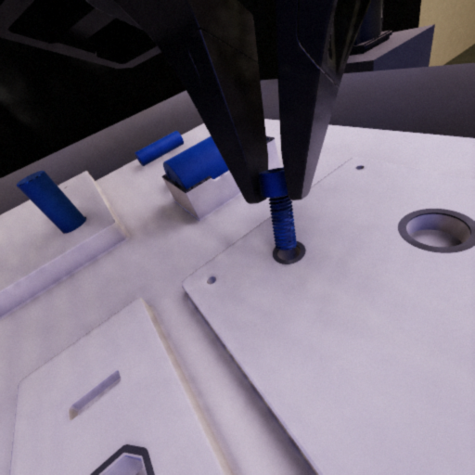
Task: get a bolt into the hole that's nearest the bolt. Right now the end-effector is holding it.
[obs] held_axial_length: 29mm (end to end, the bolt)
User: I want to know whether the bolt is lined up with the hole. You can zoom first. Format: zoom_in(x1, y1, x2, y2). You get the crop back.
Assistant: zoom_in(210, 170, 350, 310)
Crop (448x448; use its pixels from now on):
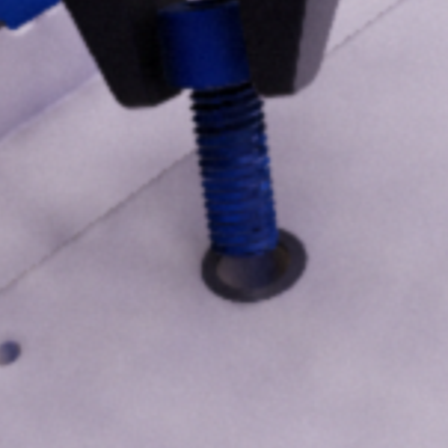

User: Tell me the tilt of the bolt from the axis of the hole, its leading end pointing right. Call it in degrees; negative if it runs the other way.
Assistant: -6

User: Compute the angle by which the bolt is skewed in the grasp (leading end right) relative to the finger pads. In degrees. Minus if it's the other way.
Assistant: -1

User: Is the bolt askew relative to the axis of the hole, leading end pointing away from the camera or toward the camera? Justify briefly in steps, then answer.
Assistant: If it were straight, the bolt would be seen about 46° from end-on
It's seen about 67° from end-on
Its back end leans 67 - 46 = 21° away from the camera, so its leading end points toward the camera
Final answer: toward

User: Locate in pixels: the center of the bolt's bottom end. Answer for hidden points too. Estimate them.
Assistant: (244, 245)

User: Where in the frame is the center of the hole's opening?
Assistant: (252, 262)

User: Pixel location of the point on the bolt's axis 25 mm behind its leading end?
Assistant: (217, 33)

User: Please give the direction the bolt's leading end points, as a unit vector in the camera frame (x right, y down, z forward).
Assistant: [0.18, 0.93, 0.33]

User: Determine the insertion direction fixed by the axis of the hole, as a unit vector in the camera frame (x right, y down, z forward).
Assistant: [0.30, 0.72, 0.62]

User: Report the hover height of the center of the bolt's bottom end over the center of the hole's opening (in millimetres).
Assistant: 2.9 mm

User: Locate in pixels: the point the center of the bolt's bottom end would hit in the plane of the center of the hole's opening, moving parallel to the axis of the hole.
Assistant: (248, 262)

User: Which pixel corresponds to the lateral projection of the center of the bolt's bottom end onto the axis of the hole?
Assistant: (248, 245)

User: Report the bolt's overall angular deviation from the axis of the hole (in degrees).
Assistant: 22°
